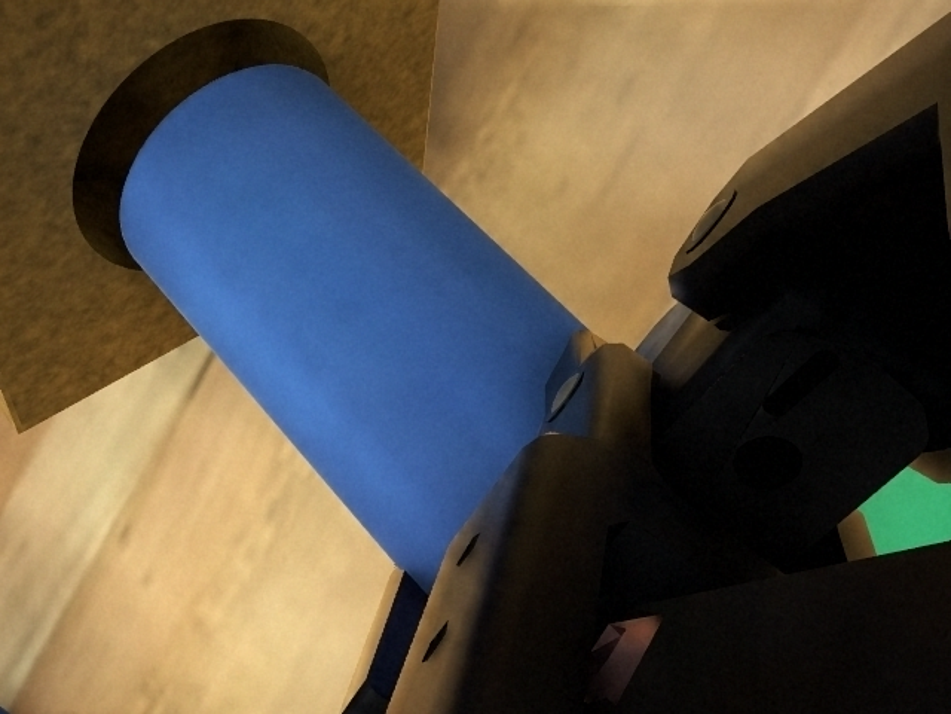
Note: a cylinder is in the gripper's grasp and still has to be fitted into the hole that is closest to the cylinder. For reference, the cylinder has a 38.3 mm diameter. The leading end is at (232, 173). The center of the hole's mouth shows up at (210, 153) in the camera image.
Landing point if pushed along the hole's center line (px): (223, 163)
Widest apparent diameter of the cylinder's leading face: 259 px
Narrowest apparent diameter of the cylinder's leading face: 165 px
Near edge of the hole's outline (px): (131, 72)
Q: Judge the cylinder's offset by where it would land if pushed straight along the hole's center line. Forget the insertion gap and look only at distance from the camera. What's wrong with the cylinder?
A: Too far from the camera.
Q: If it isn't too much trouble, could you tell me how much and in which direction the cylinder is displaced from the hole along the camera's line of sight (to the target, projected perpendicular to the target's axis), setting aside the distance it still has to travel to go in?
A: 4 mm away from the camera
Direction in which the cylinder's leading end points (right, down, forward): [-0.65, -0.65, 0.39]
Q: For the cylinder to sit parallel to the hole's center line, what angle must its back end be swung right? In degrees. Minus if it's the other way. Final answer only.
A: 1
